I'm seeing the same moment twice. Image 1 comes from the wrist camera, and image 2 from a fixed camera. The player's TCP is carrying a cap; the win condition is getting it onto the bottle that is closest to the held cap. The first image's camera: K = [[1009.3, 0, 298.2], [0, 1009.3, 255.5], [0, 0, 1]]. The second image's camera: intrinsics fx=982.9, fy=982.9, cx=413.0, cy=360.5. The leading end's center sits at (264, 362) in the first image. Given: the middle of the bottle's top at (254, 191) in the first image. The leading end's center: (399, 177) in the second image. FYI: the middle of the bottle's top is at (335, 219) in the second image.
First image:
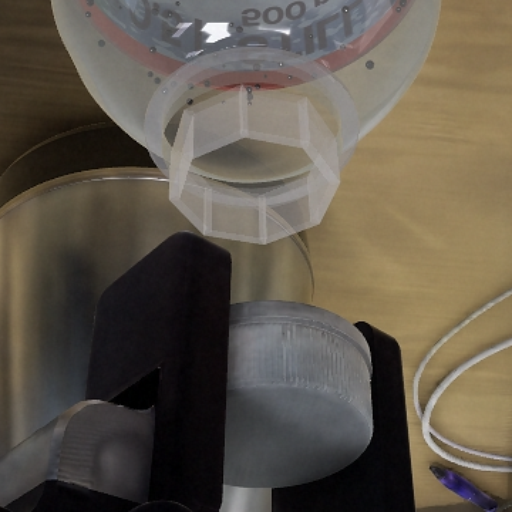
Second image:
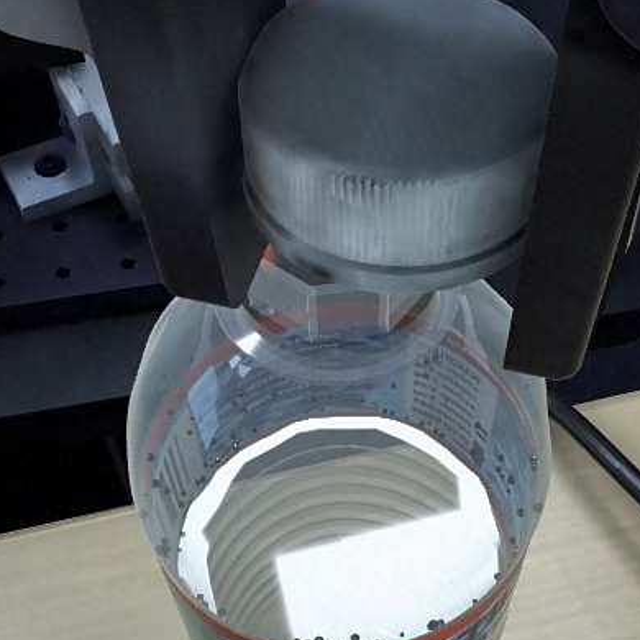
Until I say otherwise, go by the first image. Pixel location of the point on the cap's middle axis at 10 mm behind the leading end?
(267, 427)
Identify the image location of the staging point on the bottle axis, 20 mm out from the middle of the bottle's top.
(258, 311)
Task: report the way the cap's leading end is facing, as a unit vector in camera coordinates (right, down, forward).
[-0.05, -0.77, 0.63]
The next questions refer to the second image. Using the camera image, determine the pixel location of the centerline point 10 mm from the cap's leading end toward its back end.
(402, 88)
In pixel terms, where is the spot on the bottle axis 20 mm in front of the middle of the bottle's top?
(331, 77)
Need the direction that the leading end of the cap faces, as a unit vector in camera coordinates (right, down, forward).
[-0.03, 0.59, 0.80]
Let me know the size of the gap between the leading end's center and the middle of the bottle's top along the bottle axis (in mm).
18.7 mm
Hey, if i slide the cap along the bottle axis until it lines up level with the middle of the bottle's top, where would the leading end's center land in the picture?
(394, 303)
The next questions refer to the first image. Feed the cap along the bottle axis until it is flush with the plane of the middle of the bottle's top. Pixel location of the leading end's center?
(260, 254)
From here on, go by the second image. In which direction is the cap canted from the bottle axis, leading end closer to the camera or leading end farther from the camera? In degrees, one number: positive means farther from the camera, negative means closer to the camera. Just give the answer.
-1
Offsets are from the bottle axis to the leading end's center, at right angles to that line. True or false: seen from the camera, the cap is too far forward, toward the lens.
True
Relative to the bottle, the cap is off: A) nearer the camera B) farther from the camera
A
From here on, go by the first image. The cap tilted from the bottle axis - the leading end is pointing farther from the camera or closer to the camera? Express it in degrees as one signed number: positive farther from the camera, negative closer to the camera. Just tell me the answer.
1
